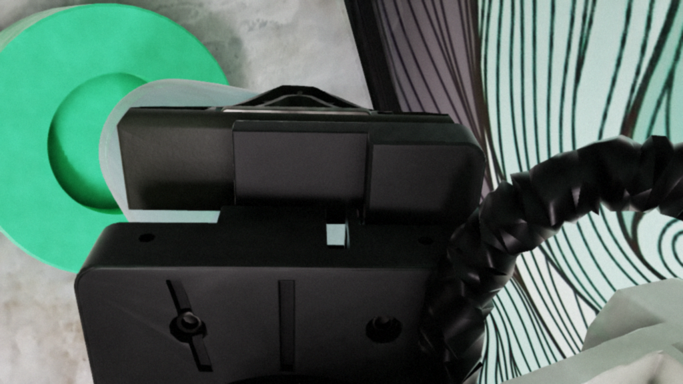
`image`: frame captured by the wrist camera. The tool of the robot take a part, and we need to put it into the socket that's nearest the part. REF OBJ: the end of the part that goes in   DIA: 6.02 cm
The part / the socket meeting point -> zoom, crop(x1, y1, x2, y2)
crop(20, 10, 300, 290)
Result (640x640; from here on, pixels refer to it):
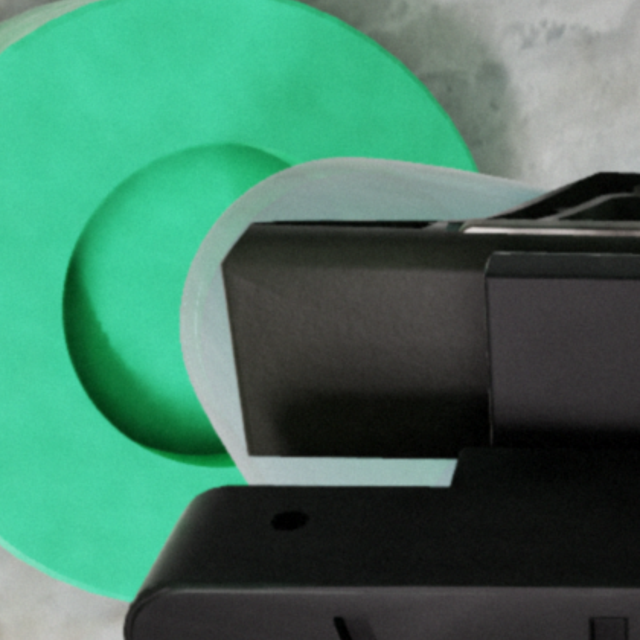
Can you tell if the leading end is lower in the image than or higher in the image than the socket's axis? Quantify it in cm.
Higher, 0.54 cm
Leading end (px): [330, 307]
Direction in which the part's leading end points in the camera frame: [-0.65, -0.35, 0.67]
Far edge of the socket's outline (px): [377, 352]
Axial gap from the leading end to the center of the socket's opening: 2.04 cm
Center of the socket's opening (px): [235, 308]
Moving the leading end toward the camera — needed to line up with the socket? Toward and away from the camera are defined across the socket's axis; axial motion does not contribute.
Yes
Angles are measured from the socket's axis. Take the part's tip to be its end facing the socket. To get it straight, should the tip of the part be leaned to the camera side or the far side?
Lean it 5° to the far side.
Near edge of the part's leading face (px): [187, 262]
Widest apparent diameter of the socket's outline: 328 px
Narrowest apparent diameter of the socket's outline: 318 px
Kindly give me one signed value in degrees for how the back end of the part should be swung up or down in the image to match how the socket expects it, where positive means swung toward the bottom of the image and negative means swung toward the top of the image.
-9°
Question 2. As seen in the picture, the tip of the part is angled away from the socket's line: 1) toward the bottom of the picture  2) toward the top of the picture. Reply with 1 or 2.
2
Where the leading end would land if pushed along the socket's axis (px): [284, 293]
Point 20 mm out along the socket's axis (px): [279, 322]
